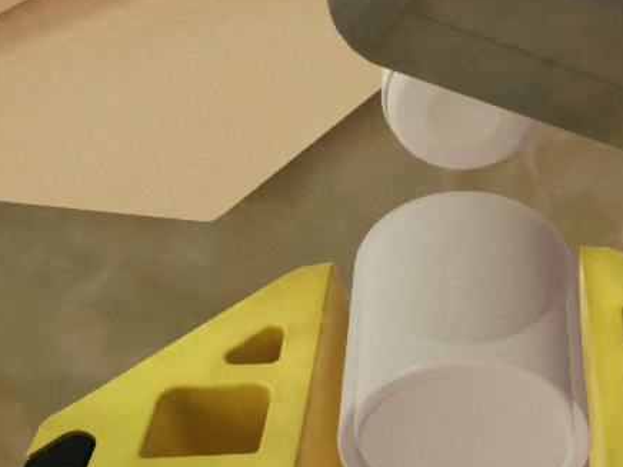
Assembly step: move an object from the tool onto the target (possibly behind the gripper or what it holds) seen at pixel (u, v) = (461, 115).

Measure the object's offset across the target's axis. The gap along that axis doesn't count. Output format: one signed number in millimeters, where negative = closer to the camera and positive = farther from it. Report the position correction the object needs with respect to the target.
2
